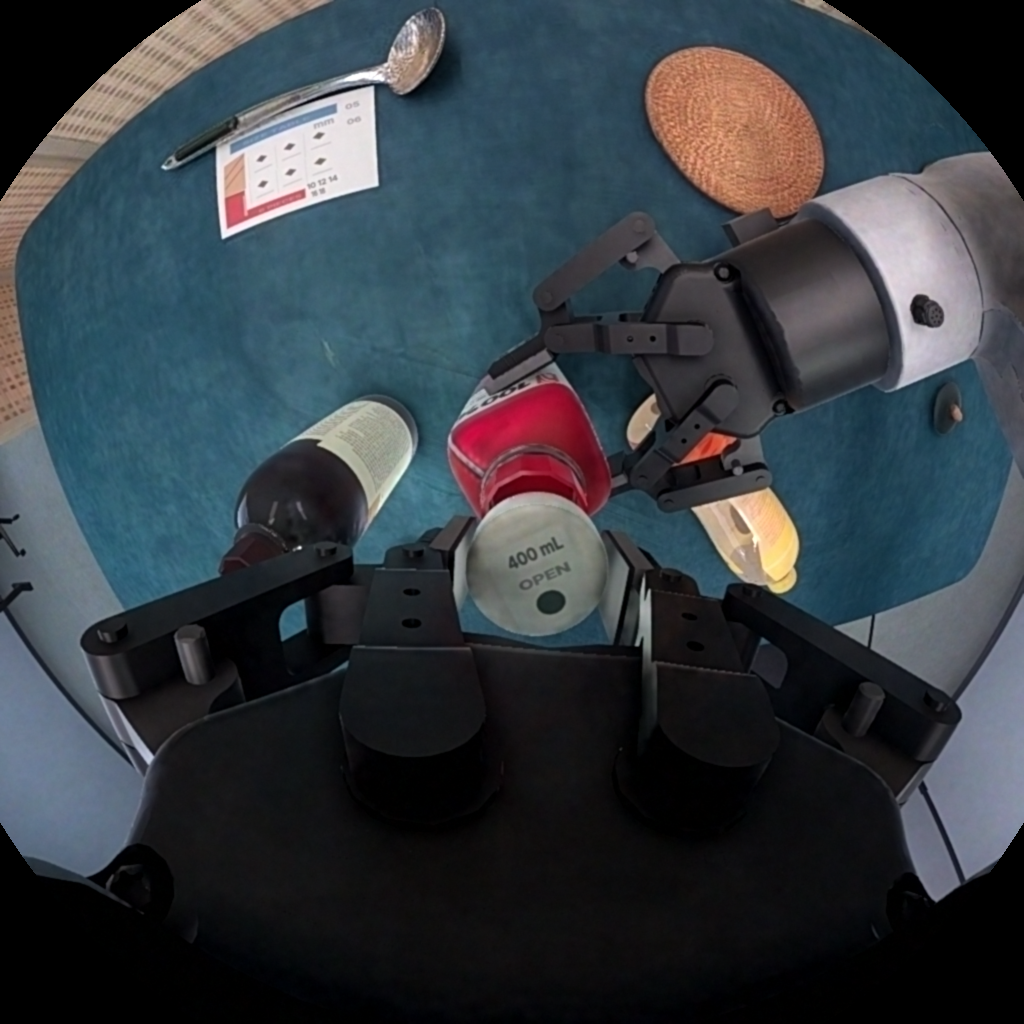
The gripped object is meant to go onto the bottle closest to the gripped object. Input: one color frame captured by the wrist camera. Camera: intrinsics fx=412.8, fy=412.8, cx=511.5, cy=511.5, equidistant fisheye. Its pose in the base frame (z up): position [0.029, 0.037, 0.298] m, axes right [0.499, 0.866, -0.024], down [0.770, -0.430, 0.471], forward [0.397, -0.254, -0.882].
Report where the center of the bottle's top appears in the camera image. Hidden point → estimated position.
(534, 520)
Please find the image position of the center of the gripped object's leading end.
(536, 554)
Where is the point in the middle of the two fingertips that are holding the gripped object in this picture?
(536, 559)
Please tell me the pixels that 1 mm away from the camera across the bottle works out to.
2.7
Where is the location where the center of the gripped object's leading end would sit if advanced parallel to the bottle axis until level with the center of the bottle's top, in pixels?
(535, 542)
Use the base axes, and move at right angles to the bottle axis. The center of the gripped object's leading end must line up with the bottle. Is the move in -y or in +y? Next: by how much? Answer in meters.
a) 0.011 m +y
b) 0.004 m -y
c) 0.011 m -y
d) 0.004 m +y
d
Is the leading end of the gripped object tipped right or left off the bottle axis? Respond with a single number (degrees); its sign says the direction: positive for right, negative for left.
0
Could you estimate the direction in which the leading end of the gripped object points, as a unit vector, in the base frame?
[0.24, -0.11, -0.96]
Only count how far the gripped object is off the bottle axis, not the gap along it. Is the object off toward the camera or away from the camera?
away from the camera
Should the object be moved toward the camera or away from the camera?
toward the camera
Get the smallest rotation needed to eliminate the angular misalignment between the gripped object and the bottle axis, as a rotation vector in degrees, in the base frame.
[7, 14, 0]
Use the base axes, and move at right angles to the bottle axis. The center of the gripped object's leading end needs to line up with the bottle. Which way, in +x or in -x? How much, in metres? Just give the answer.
0.008 m -x
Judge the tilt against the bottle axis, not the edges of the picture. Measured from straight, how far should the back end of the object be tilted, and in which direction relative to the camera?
15°, away from the camera
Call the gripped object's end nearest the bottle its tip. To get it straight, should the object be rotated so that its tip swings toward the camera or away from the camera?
Toward the camera
